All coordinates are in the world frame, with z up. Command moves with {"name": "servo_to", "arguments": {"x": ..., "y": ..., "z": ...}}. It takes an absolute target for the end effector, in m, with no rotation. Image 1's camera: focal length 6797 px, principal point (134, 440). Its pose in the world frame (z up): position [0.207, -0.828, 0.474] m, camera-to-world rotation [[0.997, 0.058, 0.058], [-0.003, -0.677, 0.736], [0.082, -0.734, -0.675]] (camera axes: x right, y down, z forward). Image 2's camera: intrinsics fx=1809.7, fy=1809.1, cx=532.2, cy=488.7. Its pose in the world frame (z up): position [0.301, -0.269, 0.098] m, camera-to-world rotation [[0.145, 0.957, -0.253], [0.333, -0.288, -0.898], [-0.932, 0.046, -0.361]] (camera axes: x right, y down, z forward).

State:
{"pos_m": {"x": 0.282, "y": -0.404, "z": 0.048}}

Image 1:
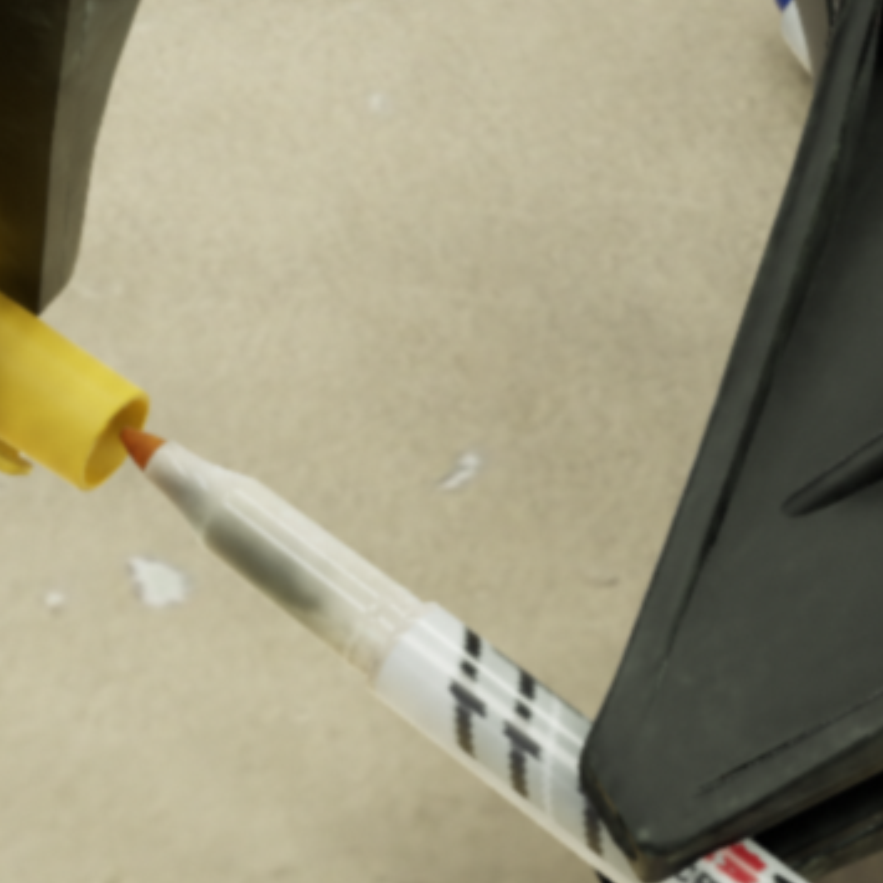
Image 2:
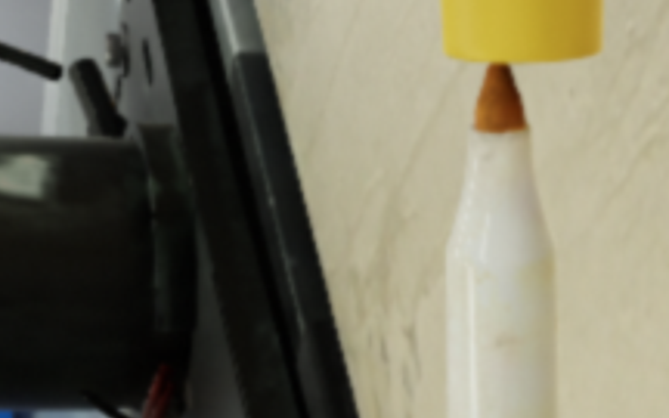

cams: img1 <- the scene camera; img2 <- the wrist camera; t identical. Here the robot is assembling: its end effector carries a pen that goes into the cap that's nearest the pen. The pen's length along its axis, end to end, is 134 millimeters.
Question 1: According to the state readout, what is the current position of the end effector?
{"x": 0.282, "y": -0.404, "z": 0.048}
